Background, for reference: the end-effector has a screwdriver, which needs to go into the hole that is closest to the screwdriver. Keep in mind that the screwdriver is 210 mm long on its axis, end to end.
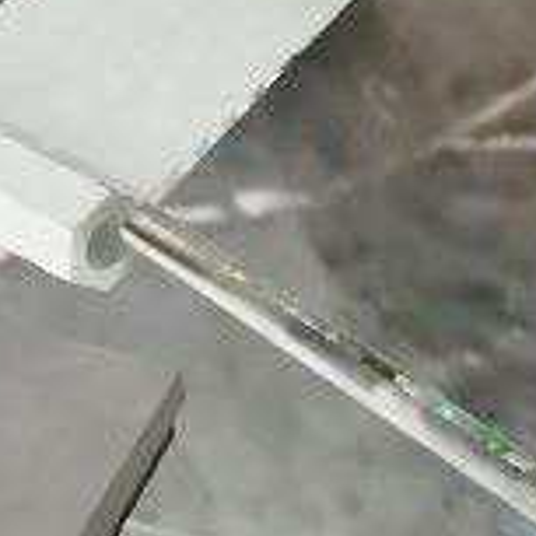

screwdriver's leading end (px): x=135, y=219
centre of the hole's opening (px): x=109, y=242
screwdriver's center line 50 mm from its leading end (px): x=466, y=450
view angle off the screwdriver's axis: 54 deg
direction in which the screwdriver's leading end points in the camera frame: [-0.79, -0.51, 0.33]
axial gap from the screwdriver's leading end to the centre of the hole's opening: 2 mm
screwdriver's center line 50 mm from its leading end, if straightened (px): x=482, y=401
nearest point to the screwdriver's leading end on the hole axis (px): x=121, y=249

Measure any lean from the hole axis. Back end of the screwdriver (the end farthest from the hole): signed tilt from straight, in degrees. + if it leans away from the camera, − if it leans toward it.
3°

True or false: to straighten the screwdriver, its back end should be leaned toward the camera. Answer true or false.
true

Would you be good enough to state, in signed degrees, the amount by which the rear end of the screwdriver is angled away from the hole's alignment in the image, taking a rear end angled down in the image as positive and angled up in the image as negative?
+6°
